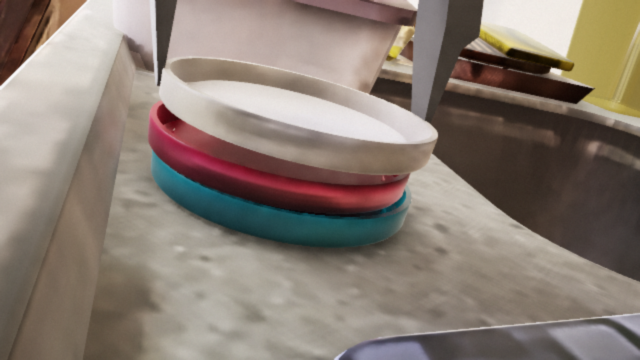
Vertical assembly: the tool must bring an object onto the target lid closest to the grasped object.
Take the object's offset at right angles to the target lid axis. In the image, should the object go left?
Yes
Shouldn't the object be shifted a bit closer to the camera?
No
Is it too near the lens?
Yes
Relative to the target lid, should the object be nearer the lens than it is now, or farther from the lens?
Farther
